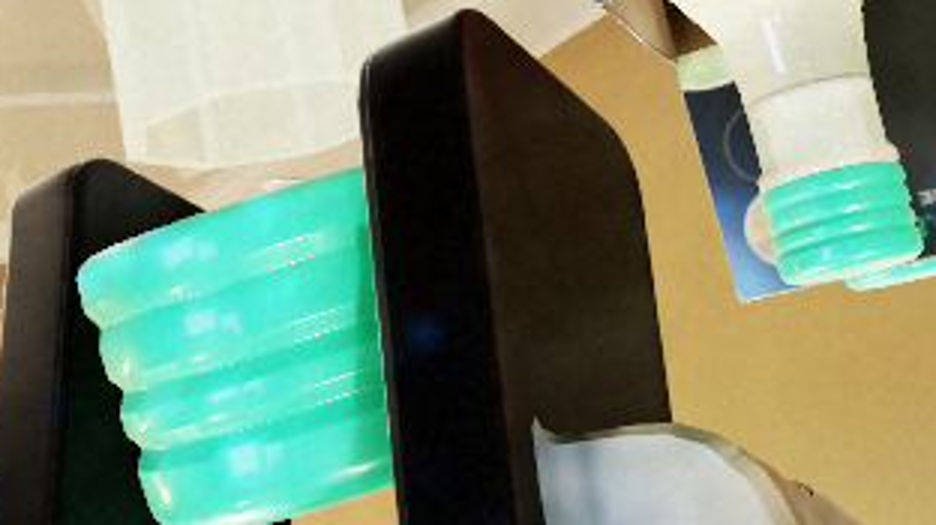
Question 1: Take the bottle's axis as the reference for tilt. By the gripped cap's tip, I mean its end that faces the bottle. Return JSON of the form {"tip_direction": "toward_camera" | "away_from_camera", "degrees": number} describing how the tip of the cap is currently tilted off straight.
{"tip_direction": "toward_camera", "degrees": 9}
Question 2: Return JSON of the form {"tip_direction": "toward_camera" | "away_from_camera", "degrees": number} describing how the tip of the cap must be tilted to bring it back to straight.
{"tip_direction": "away_from_camera", "degrees": 9}
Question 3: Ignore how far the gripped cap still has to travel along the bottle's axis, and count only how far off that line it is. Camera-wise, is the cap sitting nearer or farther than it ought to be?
nearer
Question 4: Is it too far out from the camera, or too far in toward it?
Too far in toward the camera, 2 mm.
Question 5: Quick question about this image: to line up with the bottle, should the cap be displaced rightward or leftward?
It should be displaced rightward.
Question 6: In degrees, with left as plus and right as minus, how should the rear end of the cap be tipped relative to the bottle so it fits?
+7°
